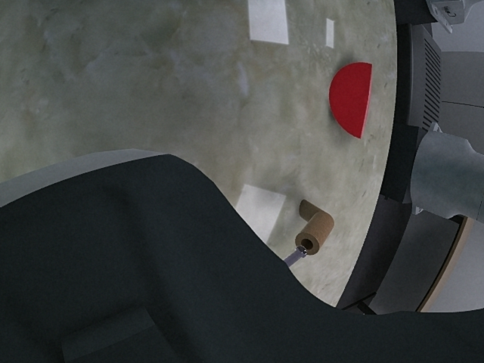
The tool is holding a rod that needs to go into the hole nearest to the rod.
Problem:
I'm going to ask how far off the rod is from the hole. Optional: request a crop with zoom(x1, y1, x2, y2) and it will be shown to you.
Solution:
zoom(240, 200, 340, 300)
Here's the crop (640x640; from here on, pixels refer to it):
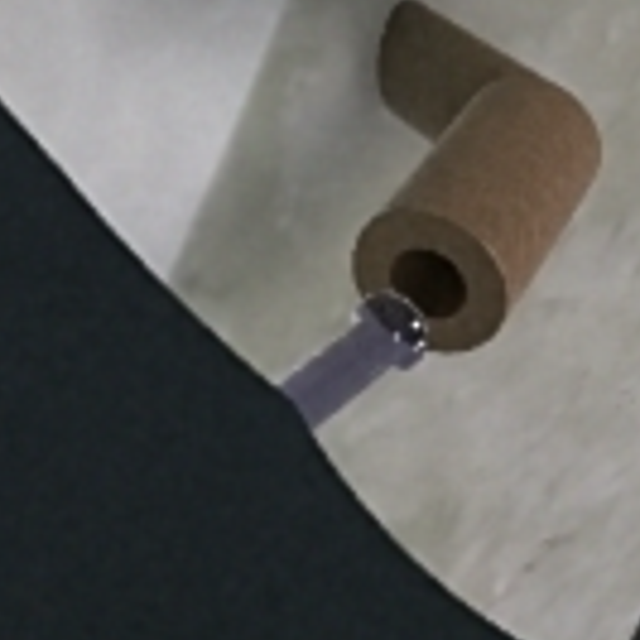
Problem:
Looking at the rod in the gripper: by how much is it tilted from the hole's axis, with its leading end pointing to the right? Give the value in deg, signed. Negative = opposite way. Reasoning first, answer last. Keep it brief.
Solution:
Leading end at (398, 324)
10 mm back along its center line: (348, 366)
If it were straight, that would be at (361, 372)
The difference has a component of 14.6 px to the left
At about 8.5 px/mm, that's 14.6 / 8.5 = 1.7 mm
Its rear end leans asin(1.7 / 10) = 10° that way, so its leading end points to the right
=> 10
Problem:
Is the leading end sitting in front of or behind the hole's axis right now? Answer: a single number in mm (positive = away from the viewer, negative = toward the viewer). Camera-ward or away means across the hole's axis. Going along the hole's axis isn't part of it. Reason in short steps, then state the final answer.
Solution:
Leading end at (398, 324), hole at (428, 284)
Gap along the axis ≈ 11.9 mm
Pushed straight in, it lands at (438, 272)
Its miss has a component of 16.3 px toward the viewer
Scale that way ≈ 5.89 px/mm
Offset = 16.3 / 5.89 = 2.8 mm
=> -2.8
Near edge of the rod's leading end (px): (416, 300)
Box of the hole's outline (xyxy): [389, 247, 467, 319]
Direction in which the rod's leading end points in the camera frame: [0.76, -0.27, 0.59]
